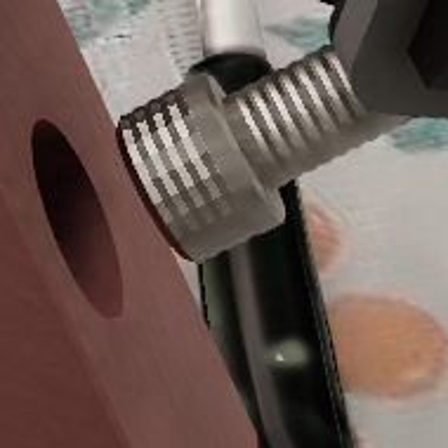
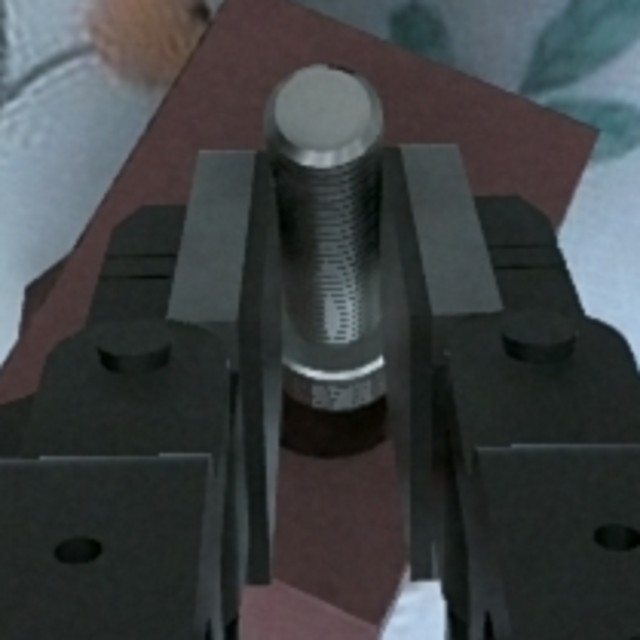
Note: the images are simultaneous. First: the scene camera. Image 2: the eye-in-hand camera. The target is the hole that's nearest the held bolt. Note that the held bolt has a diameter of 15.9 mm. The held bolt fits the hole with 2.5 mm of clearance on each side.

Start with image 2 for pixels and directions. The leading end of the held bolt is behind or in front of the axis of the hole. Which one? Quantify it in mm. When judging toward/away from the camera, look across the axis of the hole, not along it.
In front, 0.2 mm

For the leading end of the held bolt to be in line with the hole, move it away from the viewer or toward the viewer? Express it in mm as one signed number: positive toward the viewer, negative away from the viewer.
-0.2

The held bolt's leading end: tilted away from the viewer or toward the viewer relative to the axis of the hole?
Away

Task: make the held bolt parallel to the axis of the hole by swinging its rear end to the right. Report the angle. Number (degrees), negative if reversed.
6
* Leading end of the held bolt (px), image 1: (152, 193)
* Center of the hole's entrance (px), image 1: (78, 218)
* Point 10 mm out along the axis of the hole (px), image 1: (174, 183)
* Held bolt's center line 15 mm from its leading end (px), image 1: (296, 119)
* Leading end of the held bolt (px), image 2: (336, 341)
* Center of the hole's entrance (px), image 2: (325, 370)
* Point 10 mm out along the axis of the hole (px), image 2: (333, 329)
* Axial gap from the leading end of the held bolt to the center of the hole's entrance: 7.8 mm
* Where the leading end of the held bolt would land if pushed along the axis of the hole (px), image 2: (329, 372)
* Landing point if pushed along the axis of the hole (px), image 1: (78, 220)
